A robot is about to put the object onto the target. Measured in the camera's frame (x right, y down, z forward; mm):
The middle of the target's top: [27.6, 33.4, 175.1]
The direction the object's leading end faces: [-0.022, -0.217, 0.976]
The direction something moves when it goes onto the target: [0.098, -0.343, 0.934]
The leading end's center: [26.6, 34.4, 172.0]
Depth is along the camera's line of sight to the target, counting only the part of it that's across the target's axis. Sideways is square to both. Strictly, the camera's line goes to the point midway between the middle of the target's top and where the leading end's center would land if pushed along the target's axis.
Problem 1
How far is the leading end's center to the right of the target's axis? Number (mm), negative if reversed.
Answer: -1
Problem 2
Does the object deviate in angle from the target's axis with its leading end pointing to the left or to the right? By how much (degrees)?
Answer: 8° left
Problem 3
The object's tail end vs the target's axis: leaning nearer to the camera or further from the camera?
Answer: Nearer
